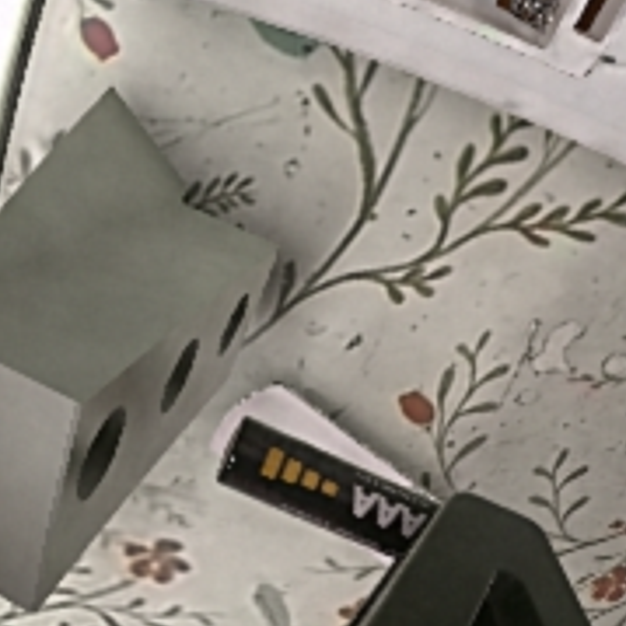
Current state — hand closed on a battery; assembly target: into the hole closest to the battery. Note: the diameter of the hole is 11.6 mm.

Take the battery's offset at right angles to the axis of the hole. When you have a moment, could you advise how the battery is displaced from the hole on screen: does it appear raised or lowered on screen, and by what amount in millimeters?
Lowered, 6.0 mm
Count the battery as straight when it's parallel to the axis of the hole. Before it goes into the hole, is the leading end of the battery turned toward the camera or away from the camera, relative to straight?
toward
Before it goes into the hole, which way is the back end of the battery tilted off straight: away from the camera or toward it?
The back end is tilted 11° away from the camera.
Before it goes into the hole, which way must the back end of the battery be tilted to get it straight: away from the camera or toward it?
The back end must be tilted 11° toward the camera.
